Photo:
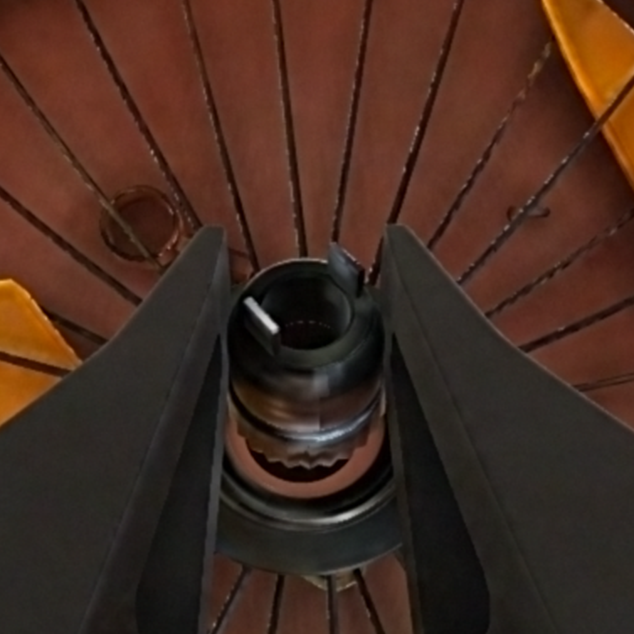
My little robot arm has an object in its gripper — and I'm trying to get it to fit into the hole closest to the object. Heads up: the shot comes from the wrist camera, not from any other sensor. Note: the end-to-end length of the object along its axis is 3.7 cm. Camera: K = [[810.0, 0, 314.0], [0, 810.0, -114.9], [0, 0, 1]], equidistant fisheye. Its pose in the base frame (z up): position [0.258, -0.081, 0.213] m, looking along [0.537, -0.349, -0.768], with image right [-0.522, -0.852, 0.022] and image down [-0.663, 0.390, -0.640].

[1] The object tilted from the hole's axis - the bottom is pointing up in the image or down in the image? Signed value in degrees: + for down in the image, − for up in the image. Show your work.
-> Bottom at (306, 407)
30 mm back along its center line: (304, 314)
If it were straight, that would be at (309, 395)
The difference has a component of 83.7 px up in the image
At about 7.6 px/mm, that's 83.7 / 7.6 = 11.0 mm
Its upper end leans asin(11.0 / 30) = 22° that way, so its bottom points down in the image
Final answer: +22
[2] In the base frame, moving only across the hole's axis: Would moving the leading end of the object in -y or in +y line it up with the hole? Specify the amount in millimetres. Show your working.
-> Move right ≈ -0.2 mm, along [-0.52, -0.85, 0.00]
Move down in the image ≈ 1.9 mm, along [-0.85, 0.52, 0.00]
y: -0.2 × -0.85 + 1.9 × 0.52 = 1.2 mm
Final answer: +y, 1.2 mm
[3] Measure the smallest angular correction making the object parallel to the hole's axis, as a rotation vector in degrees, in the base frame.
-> [-10, -19, 0]
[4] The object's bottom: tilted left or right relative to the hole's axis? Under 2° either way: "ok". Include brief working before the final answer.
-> Bottom at (306, 407)
30 mm back along its center line: (304, 314)
If it were straight, that would be at (309, 395)
The difference has a component of 5.1 px left
At about 8.1 px/mm, that's 5.1 / 8.1 = 0.6 mm
Its upper end leans asin(0.6 / 30) = 1° that way, so its bottom points right
Final answer: ok
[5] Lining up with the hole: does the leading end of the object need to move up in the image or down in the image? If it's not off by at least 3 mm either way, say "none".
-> none
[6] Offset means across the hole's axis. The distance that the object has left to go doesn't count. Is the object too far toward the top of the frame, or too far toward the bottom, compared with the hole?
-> Too far toward the top
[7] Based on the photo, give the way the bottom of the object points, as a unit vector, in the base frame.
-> [-0.32, 0.17, -0.93]
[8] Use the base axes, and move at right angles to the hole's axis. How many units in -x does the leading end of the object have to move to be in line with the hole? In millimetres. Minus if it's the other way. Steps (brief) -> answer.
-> Move right ≈ -0.2 mm, along [-0.52, -0.85, 0.00]
Move down in the image ≈ 1.9 mm, along [-0.85, 0.52, 0.00]
x: -0.2 × -0.52 + 1.9 × -0.85 = -1.5 mm
Final answer: +1.5
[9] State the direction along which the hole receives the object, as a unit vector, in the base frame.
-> [0.00, 0.00, -1.00]
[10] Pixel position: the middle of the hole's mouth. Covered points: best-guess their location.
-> (304, 421)
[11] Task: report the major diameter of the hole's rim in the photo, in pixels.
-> 203 px
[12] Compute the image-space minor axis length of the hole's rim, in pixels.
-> 187 px
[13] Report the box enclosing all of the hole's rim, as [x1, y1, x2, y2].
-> [203, 327, 405, 515]
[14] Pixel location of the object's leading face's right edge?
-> (380, 405)
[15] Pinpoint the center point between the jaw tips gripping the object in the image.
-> (304, 258)
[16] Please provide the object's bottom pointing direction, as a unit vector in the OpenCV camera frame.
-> [0.00, 0.88, 0.48]
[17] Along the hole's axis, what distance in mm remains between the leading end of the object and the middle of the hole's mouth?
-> Hard to tell from nearly end-on: about 6 to 22 mm. A look from the side would help.
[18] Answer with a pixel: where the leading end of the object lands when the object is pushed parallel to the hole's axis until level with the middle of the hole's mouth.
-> (305, 410)
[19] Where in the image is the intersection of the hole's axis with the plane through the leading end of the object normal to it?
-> (305, 418)
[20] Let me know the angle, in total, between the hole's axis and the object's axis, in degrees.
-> 22°
